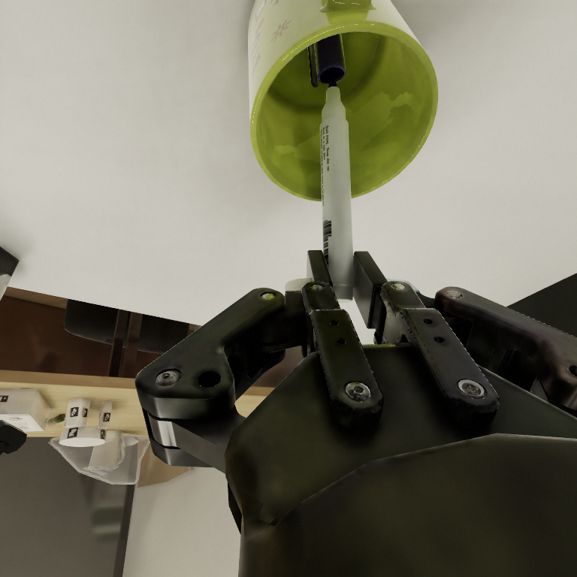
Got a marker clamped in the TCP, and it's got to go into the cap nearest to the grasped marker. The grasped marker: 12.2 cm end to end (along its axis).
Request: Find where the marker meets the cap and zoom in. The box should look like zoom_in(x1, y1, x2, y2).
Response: zoom_in(290, 40, 390, 140)
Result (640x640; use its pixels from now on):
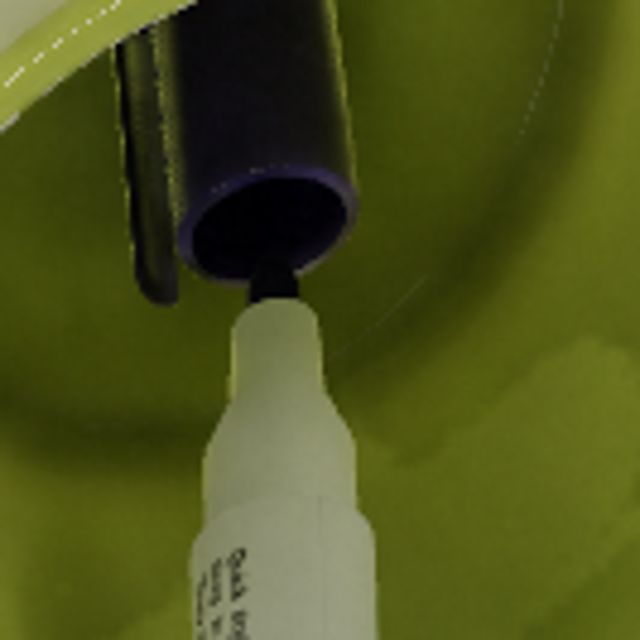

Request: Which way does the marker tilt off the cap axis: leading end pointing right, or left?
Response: right

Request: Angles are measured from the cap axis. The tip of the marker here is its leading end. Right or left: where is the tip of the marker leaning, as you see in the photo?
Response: right

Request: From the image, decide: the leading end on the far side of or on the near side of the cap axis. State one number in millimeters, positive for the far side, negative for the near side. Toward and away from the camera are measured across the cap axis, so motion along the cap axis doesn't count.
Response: -0.2

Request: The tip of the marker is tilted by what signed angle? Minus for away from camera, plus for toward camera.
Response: -9°

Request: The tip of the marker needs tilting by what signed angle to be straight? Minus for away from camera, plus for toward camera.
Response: +9°

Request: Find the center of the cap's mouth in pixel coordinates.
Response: (268, 230)

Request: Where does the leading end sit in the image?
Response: (272, 252)

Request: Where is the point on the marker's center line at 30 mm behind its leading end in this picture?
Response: (282, 570)

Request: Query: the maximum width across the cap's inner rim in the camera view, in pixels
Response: 159 px

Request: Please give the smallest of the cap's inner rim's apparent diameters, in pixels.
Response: 97 px

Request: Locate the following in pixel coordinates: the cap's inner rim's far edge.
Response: (274, 278)

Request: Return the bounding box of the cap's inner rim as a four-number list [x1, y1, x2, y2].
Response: [190, 176, 346, 281]

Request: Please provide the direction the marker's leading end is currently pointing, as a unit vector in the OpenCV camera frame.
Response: [0.00, -0.98, 0.18]

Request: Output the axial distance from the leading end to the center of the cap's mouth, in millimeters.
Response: 2.1 mm

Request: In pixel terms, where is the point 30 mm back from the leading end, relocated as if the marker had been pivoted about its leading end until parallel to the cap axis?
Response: (314, 595)

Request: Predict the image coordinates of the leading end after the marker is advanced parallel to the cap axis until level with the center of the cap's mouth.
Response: (269, 228)
